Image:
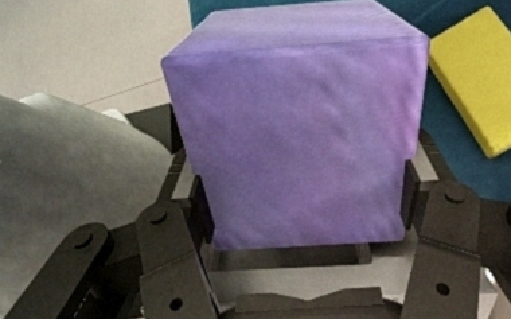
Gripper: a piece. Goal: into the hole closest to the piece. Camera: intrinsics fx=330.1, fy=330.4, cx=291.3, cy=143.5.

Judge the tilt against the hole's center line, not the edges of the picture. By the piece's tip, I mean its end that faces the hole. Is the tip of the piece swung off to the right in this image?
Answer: Yes.

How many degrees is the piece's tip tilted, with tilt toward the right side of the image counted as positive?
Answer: 2°

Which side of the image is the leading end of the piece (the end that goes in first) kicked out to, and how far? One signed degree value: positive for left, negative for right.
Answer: -2°

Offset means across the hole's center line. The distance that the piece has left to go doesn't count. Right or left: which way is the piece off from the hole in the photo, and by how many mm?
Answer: Right, 10.3 mm

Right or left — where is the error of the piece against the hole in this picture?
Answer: Right

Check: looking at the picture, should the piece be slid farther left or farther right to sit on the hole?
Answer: Farther left

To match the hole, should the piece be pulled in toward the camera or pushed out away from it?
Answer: Pushed out
